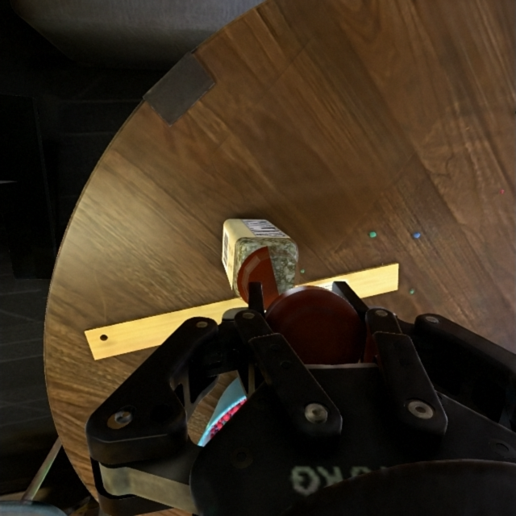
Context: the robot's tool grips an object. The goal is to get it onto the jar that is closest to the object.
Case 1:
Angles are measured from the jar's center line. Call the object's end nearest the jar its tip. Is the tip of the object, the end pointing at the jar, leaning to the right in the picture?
Yes

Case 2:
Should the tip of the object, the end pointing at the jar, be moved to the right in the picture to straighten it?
No

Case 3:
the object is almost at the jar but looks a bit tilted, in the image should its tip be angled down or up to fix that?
its tip should be angled up.

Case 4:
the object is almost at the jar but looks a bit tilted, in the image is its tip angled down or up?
its tip is angled down.

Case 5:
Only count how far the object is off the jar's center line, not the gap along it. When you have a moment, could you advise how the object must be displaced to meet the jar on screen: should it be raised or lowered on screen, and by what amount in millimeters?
Raised, 6.5 mm

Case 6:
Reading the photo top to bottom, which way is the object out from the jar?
Toward the bottom

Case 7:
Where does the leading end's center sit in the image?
x=307, y=332

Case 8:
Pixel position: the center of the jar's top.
x=276, y=284

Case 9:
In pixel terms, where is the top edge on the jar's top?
x=277, y=253

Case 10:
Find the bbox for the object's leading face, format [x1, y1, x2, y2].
[259, 285, 355, 379]

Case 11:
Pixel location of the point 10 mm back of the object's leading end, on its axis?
x=312, y=339

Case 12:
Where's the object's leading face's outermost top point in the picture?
x=307, y=285

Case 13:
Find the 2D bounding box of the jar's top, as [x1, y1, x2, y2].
[244, 253, 307, 313]

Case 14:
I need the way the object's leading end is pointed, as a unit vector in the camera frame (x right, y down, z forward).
[-0.04, -0.06, 1.00]

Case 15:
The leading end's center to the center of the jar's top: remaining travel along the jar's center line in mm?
43.4 mm

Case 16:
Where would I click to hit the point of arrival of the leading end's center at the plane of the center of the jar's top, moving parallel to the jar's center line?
x=280, y=294
